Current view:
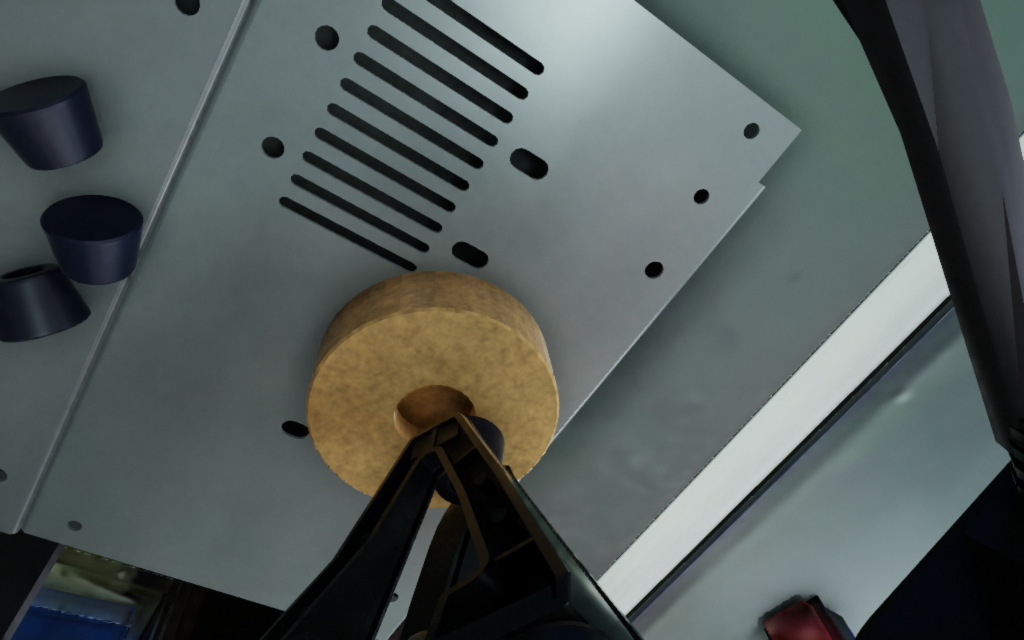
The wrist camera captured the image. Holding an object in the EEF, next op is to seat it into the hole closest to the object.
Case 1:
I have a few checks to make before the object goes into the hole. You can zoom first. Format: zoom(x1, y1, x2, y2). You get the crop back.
zoom(330, 260, 610, 540)
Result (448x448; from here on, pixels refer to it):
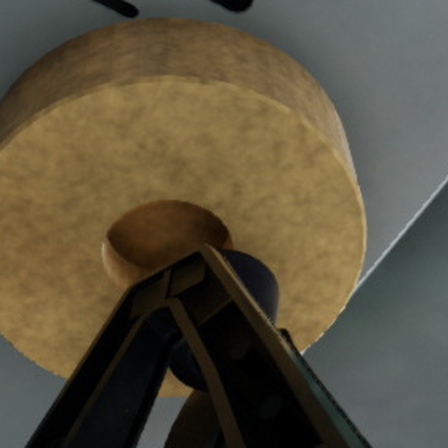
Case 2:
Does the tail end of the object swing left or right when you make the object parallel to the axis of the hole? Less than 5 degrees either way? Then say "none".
none
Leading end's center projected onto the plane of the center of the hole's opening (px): (214, 265)
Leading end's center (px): (216, 295)
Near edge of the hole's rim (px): (165, 200)
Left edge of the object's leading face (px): (153, 297)
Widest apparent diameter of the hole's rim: 132 px
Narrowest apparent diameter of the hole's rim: 103 px
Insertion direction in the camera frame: [-0.10, -0.50, 0.86]
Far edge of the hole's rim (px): (170, 304)
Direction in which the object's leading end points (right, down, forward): [-0.08, -0.52, 0.85]
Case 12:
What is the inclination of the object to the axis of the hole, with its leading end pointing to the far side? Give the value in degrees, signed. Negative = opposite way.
-1
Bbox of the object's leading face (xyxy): [153, 246, 279, 342]
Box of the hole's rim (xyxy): [101, 200, 233, 303]
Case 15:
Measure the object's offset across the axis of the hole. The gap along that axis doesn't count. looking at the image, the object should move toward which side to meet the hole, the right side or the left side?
the left side
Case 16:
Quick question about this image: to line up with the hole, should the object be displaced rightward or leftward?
It should be displaced leftward.
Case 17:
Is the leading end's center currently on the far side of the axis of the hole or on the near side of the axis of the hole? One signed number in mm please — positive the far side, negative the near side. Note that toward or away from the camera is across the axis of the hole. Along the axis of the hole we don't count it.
2.6
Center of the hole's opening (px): (168, 253)
